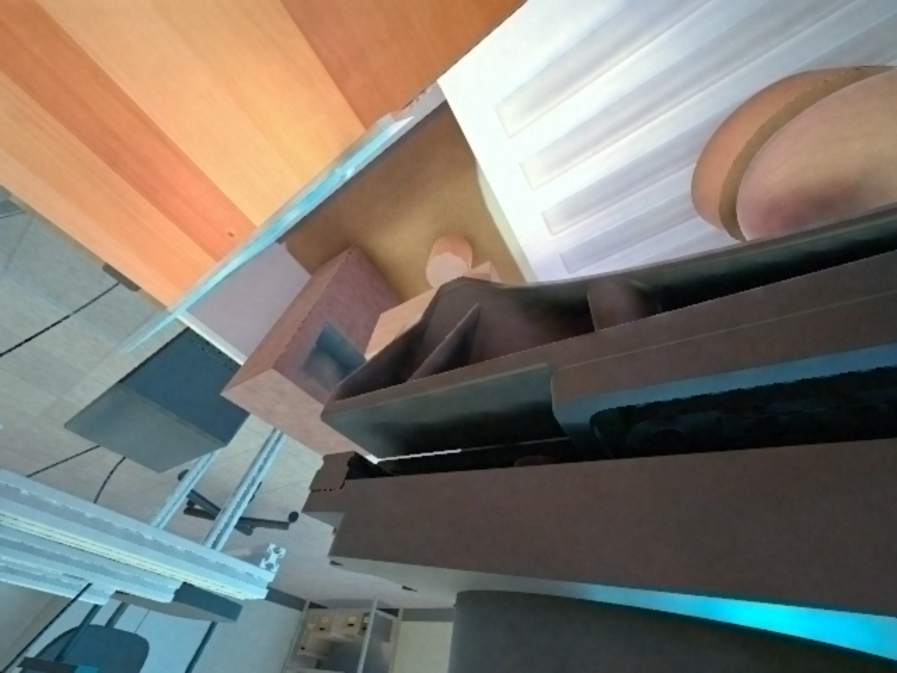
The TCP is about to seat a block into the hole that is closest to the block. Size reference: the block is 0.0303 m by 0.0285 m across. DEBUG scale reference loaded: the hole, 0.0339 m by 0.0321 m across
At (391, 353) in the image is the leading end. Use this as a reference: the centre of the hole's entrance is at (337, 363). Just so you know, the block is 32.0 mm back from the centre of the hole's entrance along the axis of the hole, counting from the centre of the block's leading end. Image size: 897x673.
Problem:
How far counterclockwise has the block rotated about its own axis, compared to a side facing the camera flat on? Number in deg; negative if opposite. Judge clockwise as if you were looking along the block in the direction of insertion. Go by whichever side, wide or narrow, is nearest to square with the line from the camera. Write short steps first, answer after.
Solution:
Across its leading end, its midline runs from (372, 333) to (408, 371)
Square to the camera, that would run from (379, 326) to (402, 380)
So it's rolled about 34° counterclockwise
Answer: 34

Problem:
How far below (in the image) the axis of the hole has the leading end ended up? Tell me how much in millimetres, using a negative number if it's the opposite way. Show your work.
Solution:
Leading end at (391, 353), hole at (337, 363)
Gap along the axis ≈ 32.0 mm
Pushed straight in, it lands at (344, 373)
Its miss has a component of 11.2 px down in the image
Scale that way ≈ 1.89 px/mm
Offset = 11.2 / 1.89 = 5.9 mm
Answer: 5.9

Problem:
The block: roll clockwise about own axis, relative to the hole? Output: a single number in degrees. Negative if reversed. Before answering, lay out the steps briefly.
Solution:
Across its leading end, its midline runs from (372, 333) to (408, 371)
Matched to the hole, that would run from (372, 333) to (408, 370)
So it's rolled about 0°
Answer: 0
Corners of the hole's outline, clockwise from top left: (327, 322), (366, 359), (348, 407), (299, 369)
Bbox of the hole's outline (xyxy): [299, 322, 366, 407]
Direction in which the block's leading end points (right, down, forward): [-0.85, 0.35, 0.38]
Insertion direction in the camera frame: [-0.85, 0.35, 0.39]
